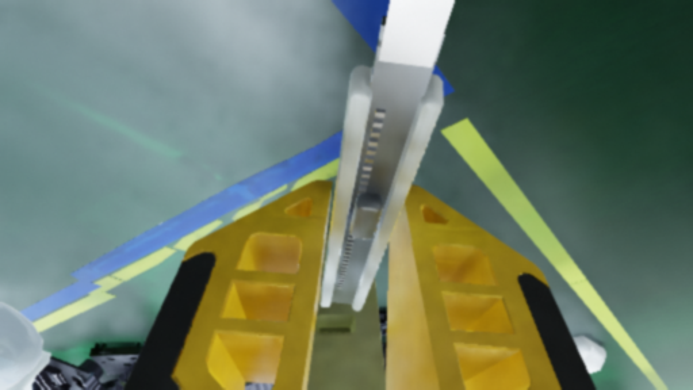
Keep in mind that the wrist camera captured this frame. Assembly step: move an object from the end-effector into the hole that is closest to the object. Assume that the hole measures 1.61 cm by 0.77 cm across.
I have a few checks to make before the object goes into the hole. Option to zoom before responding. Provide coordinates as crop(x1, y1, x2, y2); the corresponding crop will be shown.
crop(230, 200, 400, 370)
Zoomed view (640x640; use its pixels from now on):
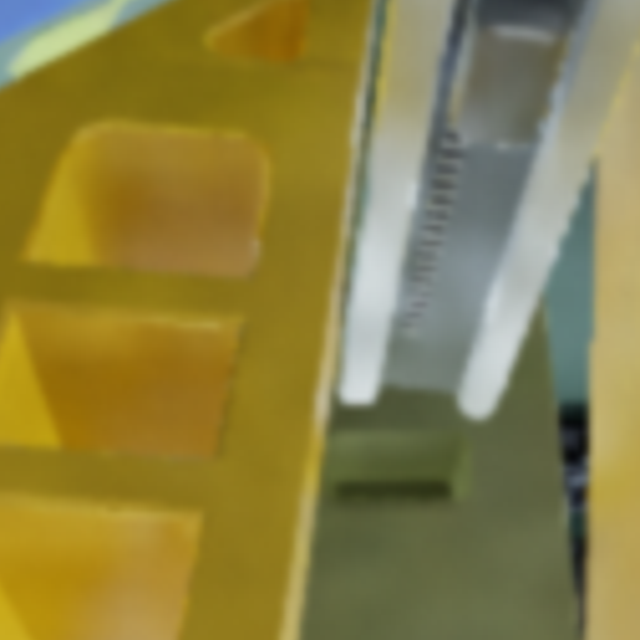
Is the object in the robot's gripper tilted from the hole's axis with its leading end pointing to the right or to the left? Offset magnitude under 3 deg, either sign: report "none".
none
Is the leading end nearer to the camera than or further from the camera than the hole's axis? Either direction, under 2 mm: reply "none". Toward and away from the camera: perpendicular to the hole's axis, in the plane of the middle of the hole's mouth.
none
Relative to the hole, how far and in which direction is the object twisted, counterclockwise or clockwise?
It's twisted 8° clockwise.
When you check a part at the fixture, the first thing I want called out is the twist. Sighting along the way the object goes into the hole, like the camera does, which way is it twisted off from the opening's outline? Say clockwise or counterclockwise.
clockwise
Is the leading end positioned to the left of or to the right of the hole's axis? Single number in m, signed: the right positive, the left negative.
-0.0003
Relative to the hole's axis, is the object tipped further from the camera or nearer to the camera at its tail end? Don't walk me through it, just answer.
nearer
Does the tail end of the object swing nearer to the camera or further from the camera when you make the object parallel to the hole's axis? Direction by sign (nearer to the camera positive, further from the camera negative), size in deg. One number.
-6
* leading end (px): (417,379)
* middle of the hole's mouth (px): (398,465)
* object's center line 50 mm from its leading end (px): (470,174)
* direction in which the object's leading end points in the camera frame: [-0.09, 0.49, 0.87]
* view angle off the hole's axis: 21 deg
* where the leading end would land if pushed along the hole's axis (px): (395,465)
